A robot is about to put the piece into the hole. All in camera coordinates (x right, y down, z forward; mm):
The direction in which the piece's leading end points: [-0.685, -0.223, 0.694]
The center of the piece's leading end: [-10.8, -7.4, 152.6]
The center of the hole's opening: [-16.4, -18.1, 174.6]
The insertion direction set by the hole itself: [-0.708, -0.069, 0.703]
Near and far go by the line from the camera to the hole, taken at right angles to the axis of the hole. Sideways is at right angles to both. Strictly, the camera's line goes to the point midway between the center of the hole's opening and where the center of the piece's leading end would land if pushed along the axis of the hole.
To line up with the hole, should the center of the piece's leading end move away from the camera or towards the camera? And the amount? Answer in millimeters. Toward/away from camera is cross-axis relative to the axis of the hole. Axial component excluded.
12 mm away

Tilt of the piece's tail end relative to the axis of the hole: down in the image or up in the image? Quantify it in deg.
9 degrees down

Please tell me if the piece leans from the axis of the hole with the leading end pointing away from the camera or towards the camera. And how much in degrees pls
1 degree away

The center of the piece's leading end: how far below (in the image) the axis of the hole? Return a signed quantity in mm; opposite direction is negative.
+9
